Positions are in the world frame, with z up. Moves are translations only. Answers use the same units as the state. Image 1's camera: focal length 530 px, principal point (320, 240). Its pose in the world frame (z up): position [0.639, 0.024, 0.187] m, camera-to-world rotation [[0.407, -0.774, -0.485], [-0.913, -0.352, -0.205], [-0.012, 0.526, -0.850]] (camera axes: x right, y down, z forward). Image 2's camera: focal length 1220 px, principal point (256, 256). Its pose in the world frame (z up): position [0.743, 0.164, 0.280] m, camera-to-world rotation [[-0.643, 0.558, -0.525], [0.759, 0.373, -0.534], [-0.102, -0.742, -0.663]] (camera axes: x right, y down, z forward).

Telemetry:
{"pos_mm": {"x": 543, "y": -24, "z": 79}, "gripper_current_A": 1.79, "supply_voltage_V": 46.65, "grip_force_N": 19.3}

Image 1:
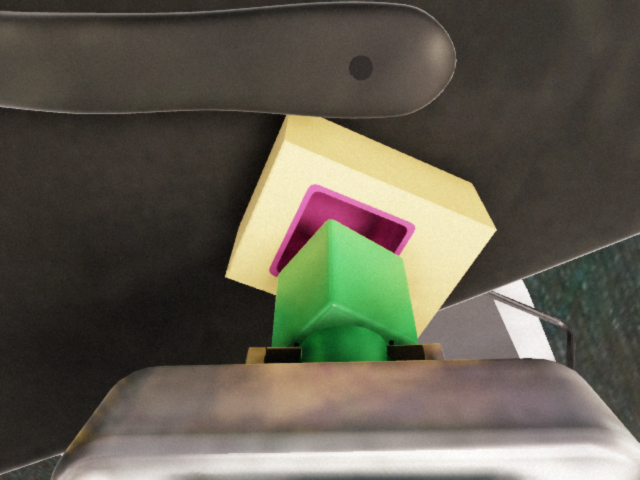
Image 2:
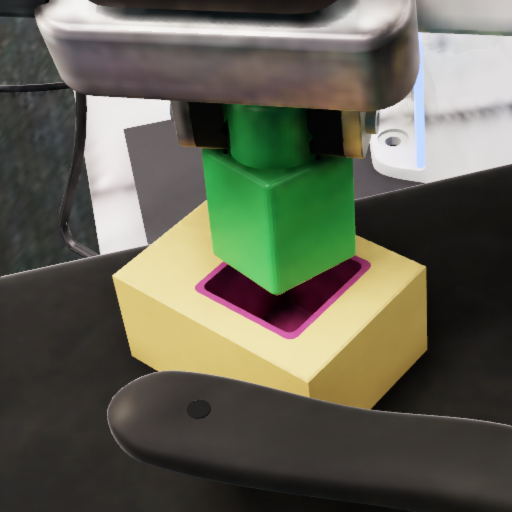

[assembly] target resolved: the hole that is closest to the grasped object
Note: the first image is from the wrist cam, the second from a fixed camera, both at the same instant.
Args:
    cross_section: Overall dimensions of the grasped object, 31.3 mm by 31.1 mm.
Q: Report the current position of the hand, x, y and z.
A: {"x": 543, "y": -24, "z": 79}
